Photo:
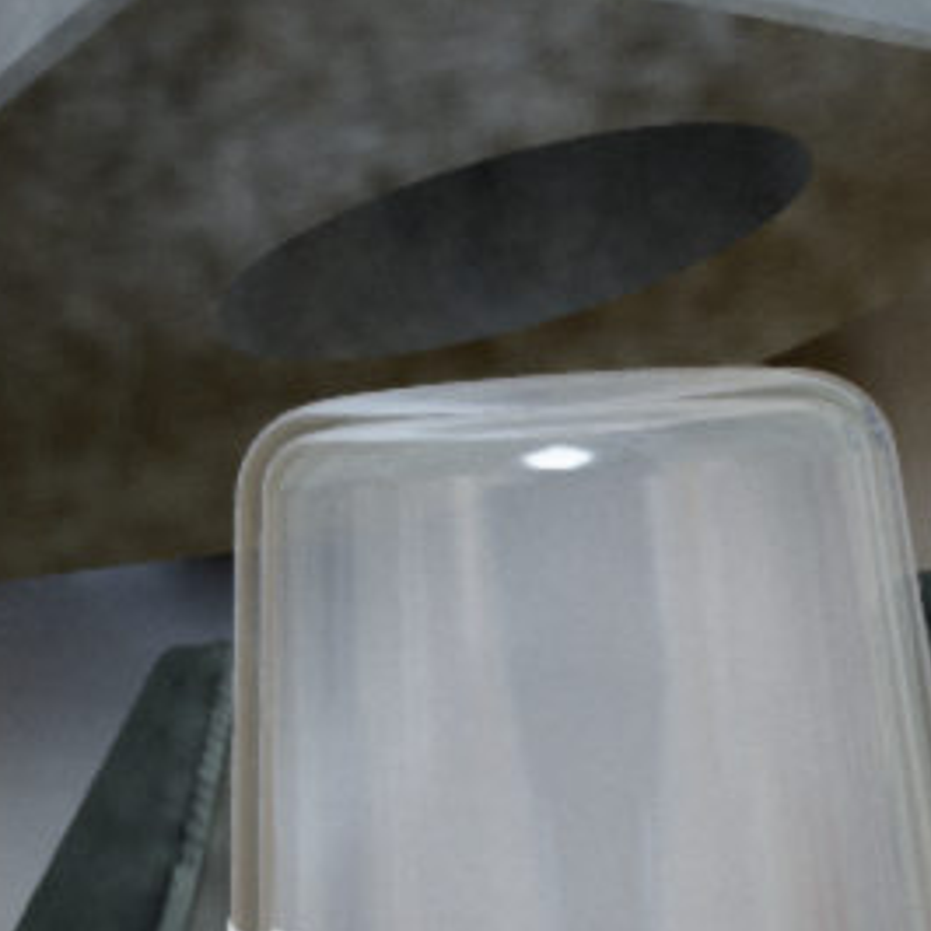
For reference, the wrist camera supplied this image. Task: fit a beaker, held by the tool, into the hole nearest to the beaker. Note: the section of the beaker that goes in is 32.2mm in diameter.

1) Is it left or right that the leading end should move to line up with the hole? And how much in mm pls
0.2 mm left
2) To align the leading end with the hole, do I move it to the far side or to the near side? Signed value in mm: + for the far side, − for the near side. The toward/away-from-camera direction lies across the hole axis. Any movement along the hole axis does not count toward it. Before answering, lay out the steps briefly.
Leading end at (559, 392), hole at (519, 253)
Gap along the axis ≈ 7.8 mm
Pushed straight in, it lands at (520, 237)
Its miss has a component of 14.7 px to the near side
Scale that way ≈ 5.13 px/mm
Offset = 14.7 / 5.13 = 2.9 mm
Answer: 2.9
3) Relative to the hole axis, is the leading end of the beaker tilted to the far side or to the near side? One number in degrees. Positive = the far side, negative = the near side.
-7
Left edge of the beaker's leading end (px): (257, 413)
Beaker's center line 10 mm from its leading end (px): (577, 625)
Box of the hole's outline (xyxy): [212, 123, 811, 360]
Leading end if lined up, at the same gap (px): (557, 404)
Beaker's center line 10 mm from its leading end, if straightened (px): (616, 618)
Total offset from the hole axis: 2.9 mm
